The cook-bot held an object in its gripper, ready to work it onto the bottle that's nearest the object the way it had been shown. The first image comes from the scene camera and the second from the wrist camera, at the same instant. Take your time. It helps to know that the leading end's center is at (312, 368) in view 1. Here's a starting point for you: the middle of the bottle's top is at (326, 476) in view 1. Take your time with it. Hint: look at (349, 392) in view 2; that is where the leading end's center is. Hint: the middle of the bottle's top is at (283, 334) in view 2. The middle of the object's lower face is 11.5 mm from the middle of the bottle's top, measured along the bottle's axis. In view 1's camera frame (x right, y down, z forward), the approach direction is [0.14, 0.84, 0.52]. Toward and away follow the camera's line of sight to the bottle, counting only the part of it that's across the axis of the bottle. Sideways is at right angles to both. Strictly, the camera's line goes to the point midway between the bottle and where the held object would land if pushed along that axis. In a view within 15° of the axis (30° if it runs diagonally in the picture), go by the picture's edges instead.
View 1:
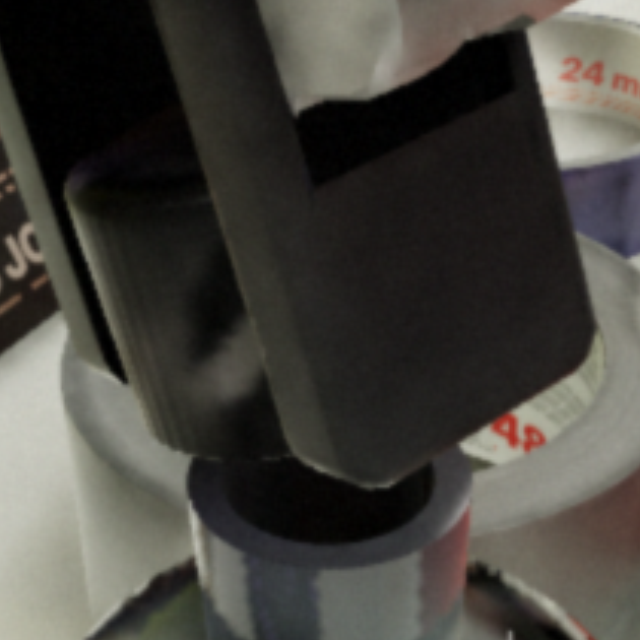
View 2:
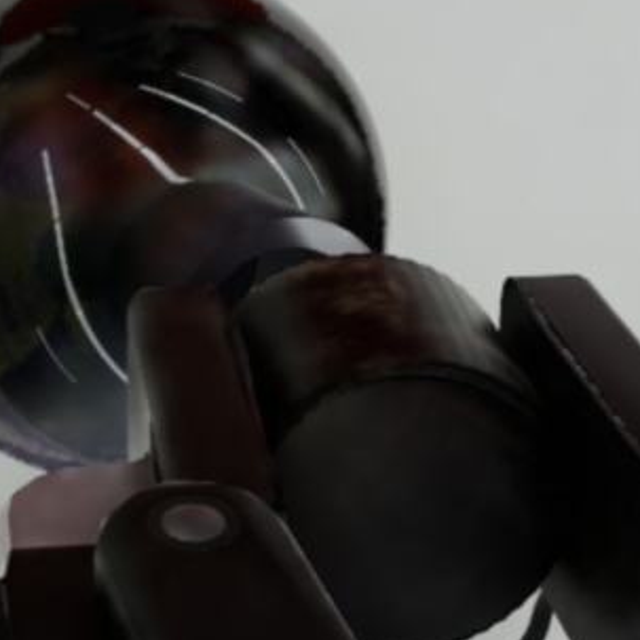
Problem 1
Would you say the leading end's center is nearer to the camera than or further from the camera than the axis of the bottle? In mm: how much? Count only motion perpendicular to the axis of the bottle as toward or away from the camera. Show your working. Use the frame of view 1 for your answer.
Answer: View 1: leading end at (312, 368), bottle at (326, 476)
View 2: leading end at (349, 392), bottle at (283, 334)
Let g be the gap along the axis, d the offset away from view 1's camera, and s the offset to the right in view 1
s ≈ -0.7 mm
In view 1 it looks 8.1 mm out along the axis: 0.79 g + 0.61 d = 8.1
In view 2 it looks 7.4 mm out along the axis: 0.53 g - 0.85 d - 0.07 s = 7.4
Solving: g = 11.4 mm, d = -1.5 mm
Answer: 1.5 mm nearer
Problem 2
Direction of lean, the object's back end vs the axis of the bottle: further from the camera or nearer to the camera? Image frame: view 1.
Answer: further
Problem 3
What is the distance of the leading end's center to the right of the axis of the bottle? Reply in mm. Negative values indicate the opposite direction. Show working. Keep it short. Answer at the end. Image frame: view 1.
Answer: Leading end at (312, 368), bottle at (326, 476)
Gap along the axis ≈ 11.5 mm
Pushed straight on, it lands at (318, 488)
Its miss has a component of 8.5 px to the left
Scale that way ≈ 12.95 px/mm
Offset = 8.5 / 12.95 = 0.7 mm
Answer: -0.7
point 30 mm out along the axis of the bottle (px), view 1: (311, 139)
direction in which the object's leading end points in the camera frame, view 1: [0.36, 0.87, 0.33]
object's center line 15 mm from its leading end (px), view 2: (388, 484)
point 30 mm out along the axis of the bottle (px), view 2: (450, 460)
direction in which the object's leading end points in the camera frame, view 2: [-0.03, -0.35, 0.94]
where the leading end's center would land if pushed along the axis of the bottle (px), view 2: (291, 348)
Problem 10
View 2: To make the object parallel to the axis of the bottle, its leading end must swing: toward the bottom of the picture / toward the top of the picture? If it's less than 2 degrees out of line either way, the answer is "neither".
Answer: down
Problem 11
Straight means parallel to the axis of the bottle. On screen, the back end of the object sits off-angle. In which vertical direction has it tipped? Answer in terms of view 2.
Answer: Down
